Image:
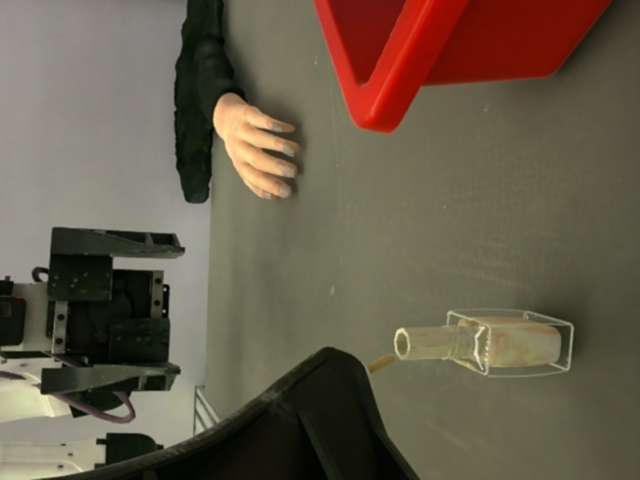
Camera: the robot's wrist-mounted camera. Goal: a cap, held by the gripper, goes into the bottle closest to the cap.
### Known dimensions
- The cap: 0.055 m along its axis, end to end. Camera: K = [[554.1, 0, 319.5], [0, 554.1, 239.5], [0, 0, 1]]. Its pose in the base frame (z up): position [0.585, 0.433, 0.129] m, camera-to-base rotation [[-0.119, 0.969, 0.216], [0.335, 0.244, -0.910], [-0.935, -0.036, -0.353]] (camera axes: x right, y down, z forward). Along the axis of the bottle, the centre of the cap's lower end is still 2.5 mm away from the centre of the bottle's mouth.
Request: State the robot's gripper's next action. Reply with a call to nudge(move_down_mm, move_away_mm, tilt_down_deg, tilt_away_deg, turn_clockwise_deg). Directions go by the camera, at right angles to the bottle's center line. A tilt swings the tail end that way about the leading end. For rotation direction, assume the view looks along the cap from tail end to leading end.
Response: nudge(-4.3, -2.5, -13, 32, 0)

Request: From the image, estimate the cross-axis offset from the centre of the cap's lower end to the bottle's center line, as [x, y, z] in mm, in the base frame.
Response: [-5.0, 0.3, 0.0]

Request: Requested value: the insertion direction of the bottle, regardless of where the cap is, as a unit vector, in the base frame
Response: [0.00, 0.00, -1.00]

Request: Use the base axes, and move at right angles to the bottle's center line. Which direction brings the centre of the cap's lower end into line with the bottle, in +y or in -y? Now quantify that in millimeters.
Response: 0 mm

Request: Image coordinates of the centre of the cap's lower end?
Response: (392, 357)

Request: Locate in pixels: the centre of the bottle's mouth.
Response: (401, 343)

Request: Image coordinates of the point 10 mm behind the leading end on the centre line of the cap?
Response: (378, 364)

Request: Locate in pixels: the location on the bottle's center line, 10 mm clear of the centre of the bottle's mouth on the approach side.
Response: (376, 344)

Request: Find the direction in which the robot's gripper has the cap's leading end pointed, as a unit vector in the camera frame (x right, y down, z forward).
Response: [0.58, -0.09, 0.81]

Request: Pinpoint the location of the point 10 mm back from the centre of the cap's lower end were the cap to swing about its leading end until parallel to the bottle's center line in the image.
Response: (366, 358)

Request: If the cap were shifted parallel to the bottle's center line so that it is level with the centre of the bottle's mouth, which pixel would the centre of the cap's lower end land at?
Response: (399, 356)

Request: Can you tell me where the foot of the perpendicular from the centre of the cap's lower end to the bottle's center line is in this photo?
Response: (395, 344)
